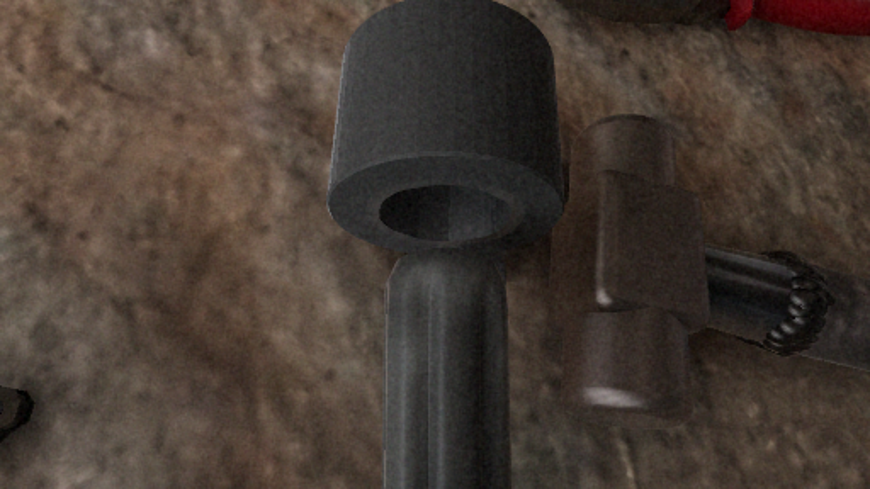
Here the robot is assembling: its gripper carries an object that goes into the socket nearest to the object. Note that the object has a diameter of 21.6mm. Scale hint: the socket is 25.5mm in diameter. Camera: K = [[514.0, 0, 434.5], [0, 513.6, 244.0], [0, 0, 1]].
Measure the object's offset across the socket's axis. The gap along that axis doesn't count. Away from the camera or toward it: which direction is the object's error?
Toward the camera.

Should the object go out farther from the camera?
Yes
